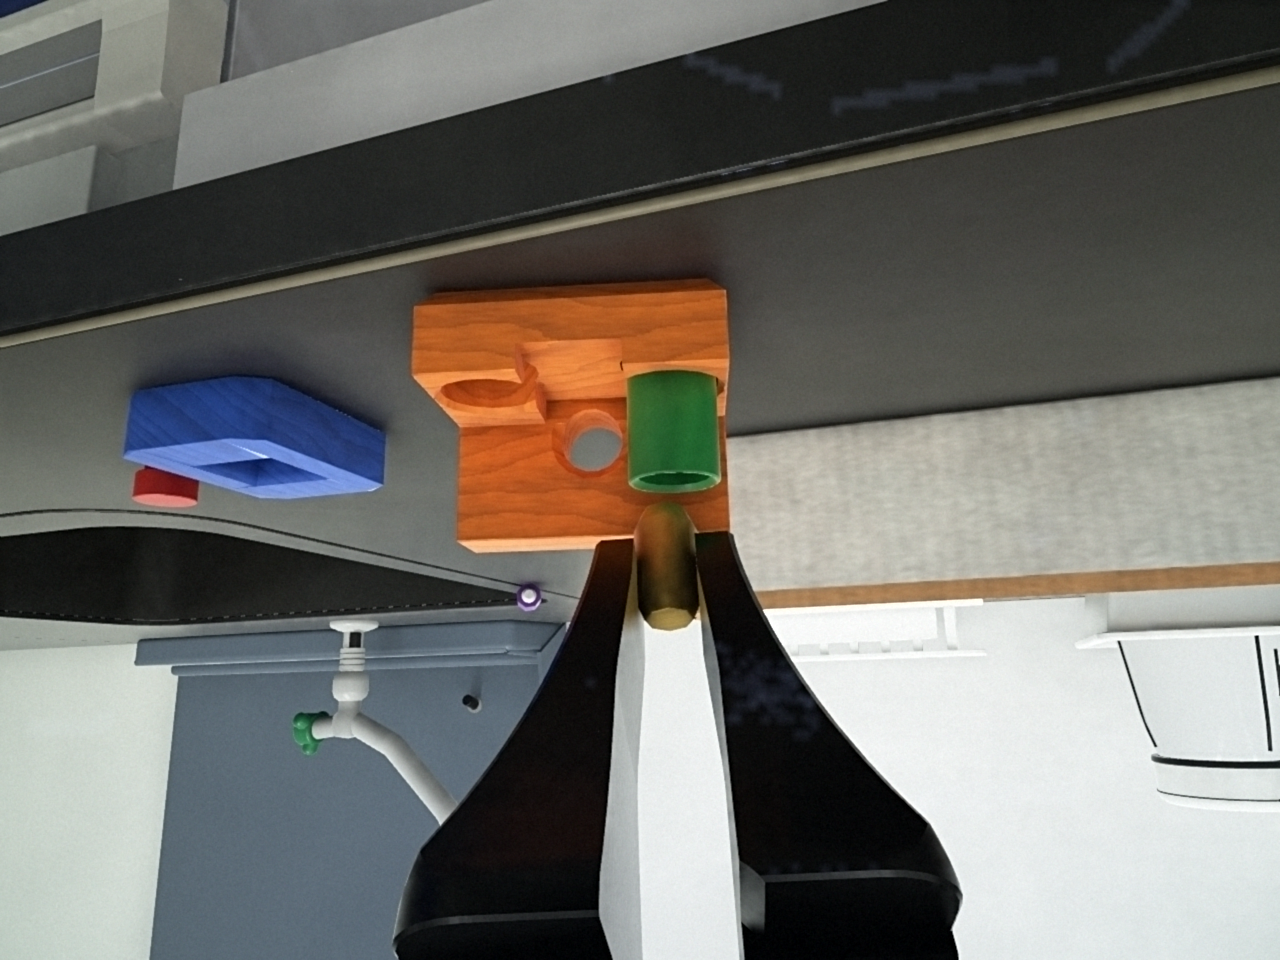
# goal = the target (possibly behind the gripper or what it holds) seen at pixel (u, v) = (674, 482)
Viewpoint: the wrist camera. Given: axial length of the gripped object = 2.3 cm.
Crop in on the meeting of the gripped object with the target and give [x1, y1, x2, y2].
[540, 430, 800, 690]
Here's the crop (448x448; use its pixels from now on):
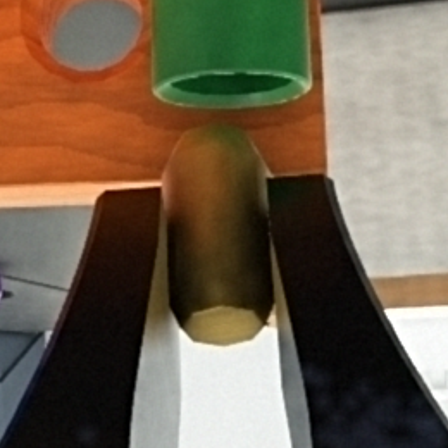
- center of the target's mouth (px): (231, 90)
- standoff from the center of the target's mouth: 0.006 m
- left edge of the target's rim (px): (163, 93)
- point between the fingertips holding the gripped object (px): (220, 246)
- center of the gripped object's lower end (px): (214, 144)

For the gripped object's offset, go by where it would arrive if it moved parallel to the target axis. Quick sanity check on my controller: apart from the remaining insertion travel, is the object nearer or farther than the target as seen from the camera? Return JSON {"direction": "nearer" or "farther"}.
{"direction": "nearer"}

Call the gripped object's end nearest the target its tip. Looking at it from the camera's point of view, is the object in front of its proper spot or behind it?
front
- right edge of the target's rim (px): (300, 88)

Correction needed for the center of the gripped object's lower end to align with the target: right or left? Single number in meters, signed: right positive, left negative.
0.002
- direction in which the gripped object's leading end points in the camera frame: [-0.02, -0.79, 0.61]

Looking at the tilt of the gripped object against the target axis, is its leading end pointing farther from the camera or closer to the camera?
farther

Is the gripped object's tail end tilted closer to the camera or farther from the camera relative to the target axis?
closer
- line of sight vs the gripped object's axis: 54 deg
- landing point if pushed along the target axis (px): (212, 88)
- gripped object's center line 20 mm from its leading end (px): (221, 302)
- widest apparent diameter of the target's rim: 134 px
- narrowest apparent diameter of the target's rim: 31 px
